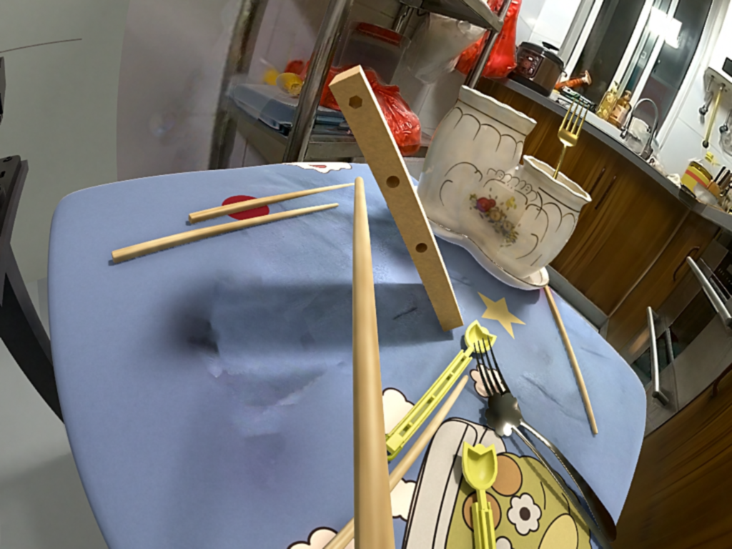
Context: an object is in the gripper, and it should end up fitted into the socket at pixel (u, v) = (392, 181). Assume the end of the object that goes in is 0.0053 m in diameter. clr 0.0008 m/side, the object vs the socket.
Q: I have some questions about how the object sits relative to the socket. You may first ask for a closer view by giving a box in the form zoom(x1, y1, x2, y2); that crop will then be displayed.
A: zoom(300, 110, 440, 250)
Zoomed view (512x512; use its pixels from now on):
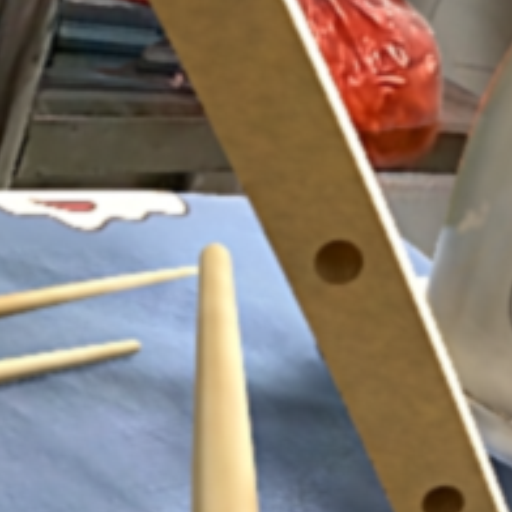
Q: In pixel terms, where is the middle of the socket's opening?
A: (338, 262)
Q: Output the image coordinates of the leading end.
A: (214, 253)
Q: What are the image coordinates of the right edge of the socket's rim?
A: (363, 259)
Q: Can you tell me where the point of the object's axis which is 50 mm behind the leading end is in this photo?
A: (223, 469)
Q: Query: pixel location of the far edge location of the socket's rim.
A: (340, 284)
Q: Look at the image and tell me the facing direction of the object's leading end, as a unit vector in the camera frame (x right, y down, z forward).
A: [-0.03, -0.64, 0.77]
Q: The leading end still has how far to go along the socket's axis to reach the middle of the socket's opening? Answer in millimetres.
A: 16.1 mm
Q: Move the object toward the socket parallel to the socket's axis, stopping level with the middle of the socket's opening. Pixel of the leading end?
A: (214, 209)
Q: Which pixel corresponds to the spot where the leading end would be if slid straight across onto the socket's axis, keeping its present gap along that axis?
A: (349, 311)
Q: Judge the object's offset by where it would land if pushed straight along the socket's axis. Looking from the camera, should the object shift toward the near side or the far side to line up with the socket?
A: Far side
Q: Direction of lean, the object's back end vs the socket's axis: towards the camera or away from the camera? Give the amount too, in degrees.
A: away, 1°
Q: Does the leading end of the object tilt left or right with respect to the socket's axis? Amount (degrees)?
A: left, 1°
